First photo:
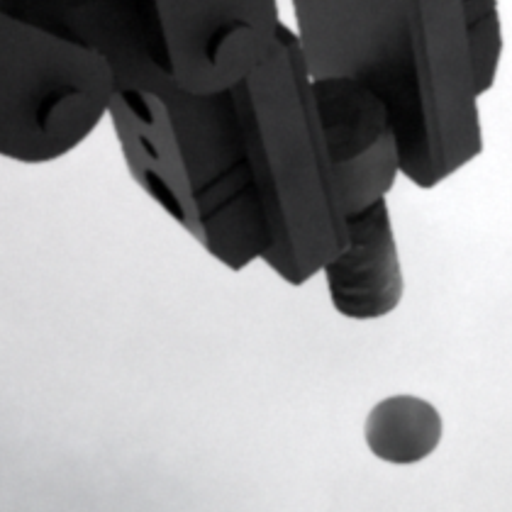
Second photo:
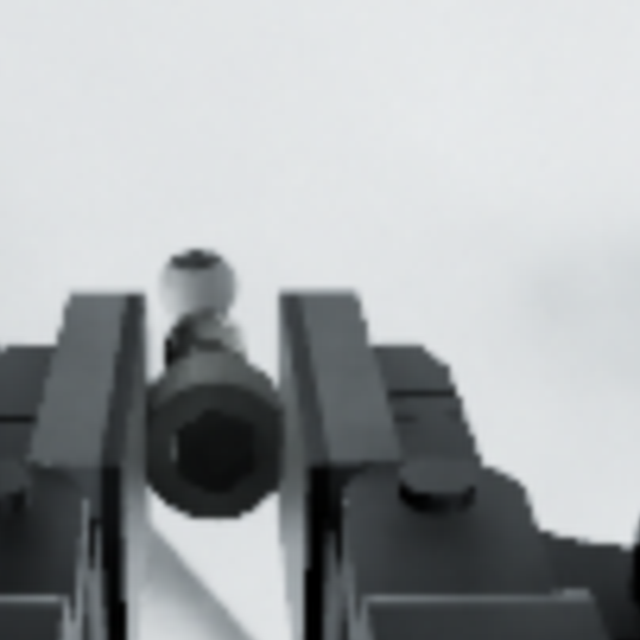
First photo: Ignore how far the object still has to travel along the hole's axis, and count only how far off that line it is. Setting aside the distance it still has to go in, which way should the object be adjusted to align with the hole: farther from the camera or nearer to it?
Nearer
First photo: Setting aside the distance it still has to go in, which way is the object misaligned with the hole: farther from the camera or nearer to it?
Farther
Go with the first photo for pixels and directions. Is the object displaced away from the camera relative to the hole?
Yes
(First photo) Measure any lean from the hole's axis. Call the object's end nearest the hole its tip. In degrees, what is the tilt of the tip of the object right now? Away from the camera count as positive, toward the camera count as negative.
-8°
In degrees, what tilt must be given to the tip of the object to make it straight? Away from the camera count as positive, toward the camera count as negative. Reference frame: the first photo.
+8°
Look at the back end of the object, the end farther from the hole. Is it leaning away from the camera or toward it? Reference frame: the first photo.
Away
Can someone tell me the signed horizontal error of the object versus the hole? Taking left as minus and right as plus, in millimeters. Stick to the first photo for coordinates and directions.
-3 mm
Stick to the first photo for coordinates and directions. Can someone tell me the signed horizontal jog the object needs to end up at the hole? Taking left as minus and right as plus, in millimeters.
+3 mm
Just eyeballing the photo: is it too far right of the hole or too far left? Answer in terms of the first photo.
It's too far left.
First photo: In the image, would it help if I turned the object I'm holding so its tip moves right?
No
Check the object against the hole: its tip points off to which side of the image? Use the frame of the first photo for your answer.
Right
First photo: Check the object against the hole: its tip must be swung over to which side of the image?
Left
